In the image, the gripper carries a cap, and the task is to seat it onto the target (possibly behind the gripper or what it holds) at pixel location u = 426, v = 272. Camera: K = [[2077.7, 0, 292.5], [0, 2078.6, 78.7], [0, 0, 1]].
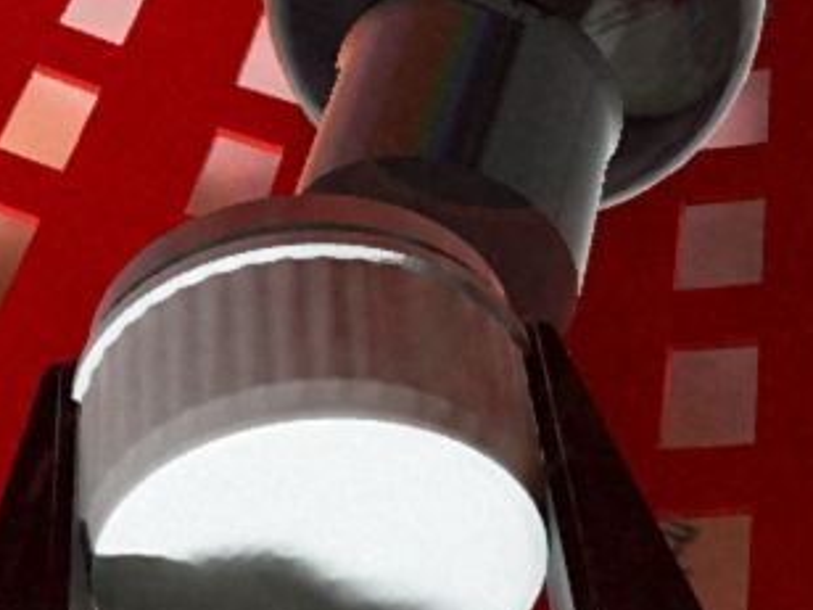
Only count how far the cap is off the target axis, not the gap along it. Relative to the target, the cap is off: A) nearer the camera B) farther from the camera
A
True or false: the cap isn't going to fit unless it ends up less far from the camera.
False
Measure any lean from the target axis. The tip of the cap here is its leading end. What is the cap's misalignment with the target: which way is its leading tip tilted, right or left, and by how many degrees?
Left, 17 degrees
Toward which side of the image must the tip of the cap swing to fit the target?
Right
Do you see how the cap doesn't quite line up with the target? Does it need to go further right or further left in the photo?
It needs to go further right.
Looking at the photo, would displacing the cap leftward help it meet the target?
No
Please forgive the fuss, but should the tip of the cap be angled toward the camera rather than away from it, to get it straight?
Yes
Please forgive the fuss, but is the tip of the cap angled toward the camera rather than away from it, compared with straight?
No
